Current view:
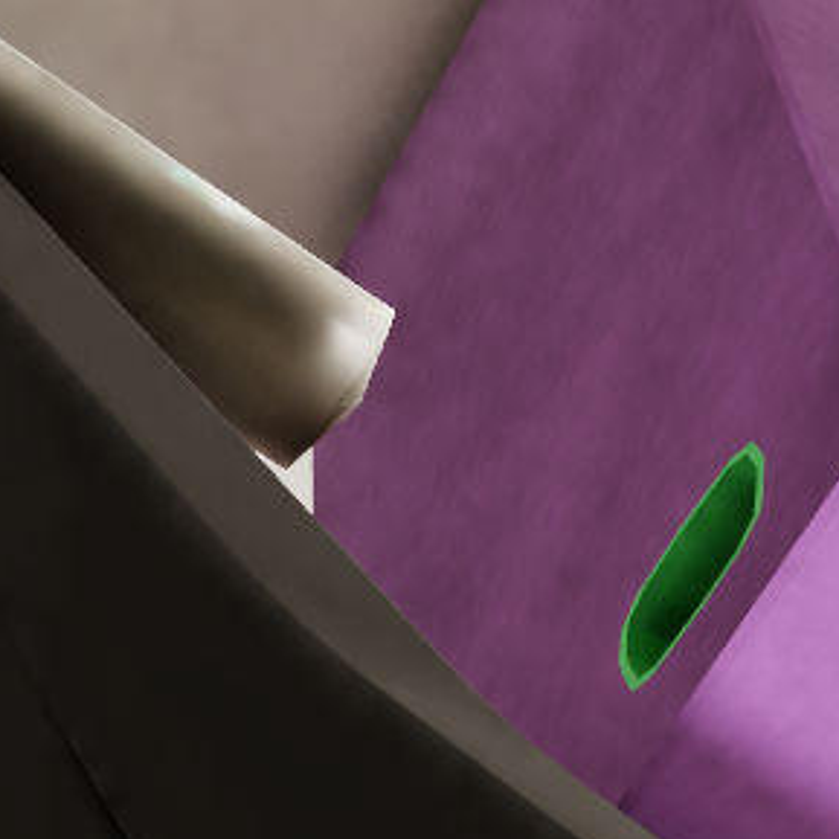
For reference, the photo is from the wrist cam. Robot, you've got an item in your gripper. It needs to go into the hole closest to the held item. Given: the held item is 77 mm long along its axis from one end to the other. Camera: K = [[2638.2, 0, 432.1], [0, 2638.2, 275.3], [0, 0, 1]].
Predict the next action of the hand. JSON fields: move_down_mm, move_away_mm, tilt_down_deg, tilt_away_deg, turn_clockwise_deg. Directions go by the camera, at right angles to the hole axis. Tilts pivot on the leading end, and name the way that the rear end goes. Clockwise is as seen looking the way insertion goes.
{"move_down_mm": 0.9, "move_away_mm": 0.7, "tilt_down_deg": 9, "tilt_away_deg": -8, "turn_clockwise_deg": 0}
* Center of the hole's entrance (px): (690, 566)
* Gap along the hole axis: 15.3 mm
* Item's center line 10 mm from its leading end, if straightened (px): (118, 300)
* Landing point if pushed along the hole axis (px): (705, 549)
